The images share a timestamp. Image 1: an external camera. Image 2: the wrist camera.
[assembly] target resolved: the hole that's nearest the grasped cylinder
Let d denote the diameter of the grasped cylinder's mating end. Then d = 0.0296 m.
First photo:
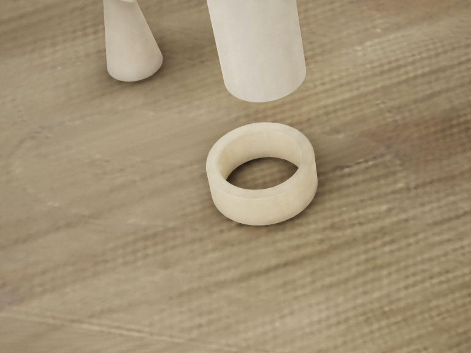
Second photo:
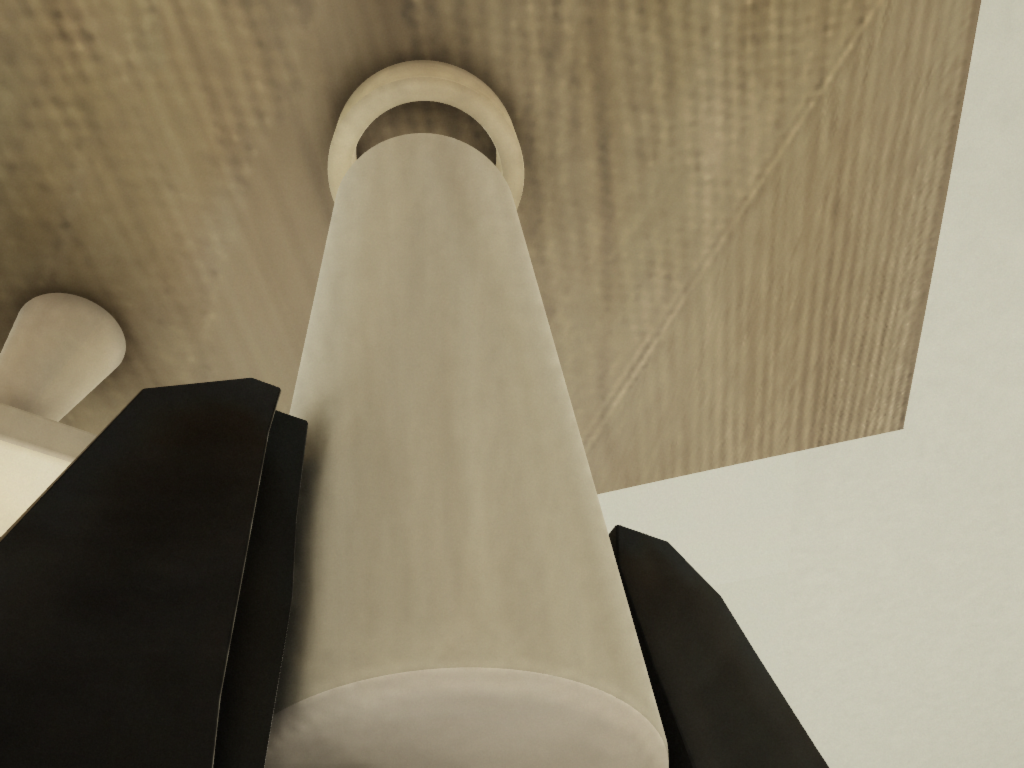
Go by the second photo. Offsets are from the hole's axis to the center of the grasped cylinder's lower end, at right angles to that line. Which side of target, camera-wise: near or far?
Near.
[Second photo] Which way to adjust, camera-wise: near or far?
Far.
